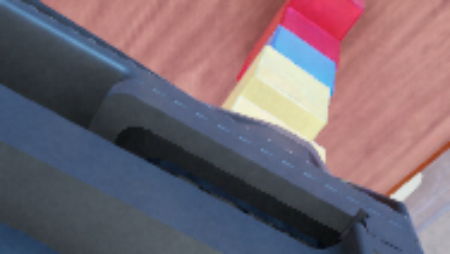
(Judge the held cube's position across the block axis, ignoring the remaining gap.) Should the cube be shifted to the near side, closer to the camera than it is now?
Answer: No
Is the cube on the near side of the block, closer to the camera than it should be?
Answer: Yes
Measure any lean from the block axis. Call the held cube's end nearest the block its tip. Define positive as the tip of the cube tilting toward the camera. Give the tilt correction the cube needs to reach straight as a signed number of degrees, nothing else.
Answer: 6.2
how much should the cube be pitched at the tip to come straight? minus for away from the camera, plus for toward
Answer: +6.2°
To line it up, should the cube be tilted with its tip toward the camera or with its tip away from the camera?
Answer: Tilt it 6.2° with its tip toward the camera.
